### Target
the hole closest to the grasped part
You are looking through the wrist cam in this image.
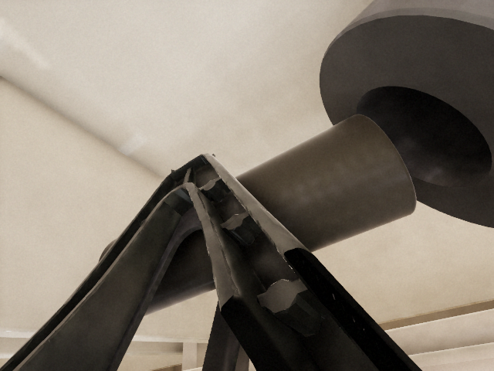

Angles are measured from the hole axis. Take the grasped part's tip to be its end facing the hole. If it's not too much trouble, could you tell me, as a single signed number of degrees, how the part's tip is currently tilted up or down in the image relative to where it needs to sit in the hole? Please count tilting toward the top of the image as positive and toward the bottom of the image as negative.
-19.6°
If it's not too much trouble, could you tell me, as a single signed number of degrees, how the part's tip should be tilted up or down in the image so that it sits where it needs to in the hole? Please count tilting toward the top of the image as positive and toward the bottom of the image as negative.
+19.6°
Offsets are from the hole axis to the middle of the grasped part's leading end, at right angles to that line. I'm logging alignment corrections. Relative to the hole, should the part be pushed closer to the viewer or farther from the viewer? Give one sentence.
It should be pushed closer to the viewer.
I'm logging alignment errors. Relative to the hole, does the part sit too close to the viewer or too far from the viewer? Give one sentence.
It sits too far from the viewer.
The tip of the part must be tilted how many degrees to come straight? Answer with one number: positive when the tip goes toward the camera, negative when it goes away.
-6.9°
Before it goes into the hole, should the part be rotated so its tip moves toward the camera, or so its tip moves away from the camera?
It should be rotated so its tip moves away from the camera.
